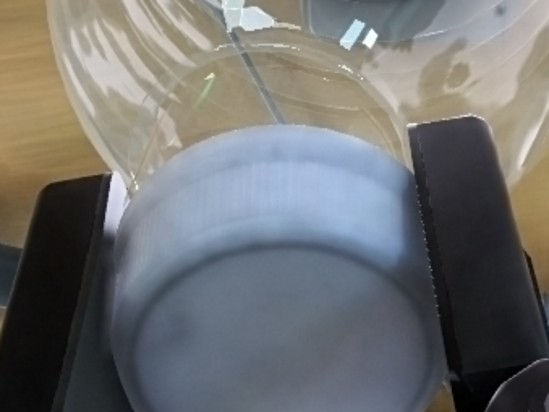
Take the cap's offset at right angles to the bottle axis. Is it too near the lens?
Yes
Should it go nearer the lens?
No
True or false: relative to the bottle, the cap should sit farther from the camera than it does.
True
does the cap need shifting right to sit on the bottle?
no
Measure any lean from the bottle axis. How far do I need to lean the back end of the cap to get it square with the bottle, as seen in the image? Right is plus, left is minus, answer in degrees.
-9°
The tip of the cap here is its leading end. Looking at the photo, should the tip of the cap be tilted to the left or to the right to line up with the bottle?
To the right.
